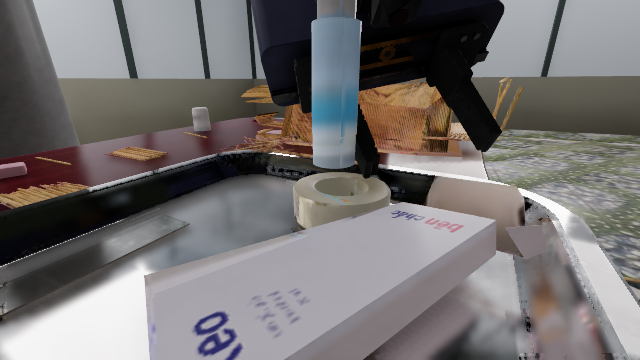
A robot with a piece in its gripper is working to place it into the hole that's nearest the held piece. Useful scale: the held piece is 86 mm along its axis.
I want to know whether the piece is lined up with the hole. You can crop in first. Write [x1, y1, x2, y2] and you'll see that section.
[200, 0, 480, 280]
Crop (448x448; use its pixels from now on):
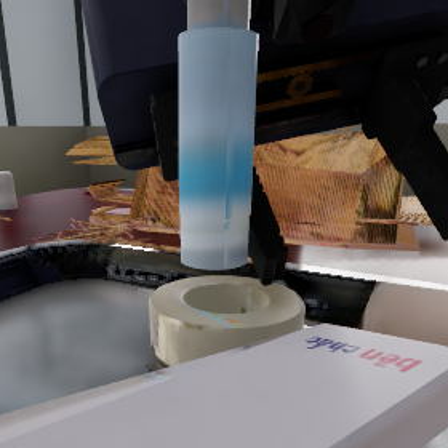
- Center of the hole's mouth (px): (226, 297)
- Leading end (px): (214, 260)
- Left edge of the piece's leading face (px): (180, 259)
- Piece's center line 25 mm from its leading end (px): (215, 179)
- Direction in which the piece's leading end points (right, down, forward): [0.00, 0.94, 0.33]
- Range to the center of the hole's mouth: 14.4 cm
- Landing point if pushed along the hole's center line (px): (213, 294)
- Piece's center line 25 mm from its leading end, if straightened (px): (215, 179)
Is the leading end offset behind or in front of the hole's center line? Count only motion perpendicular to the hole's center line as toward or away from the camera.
Behind
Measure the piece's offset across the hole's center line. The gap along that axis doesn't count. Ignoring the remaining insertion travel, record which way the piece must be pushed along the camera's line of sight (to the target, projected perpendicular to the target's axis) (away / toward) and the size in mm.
Toward, 3 mm
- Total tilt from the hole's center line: 0.4°
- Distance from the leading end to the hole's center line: 5 mm
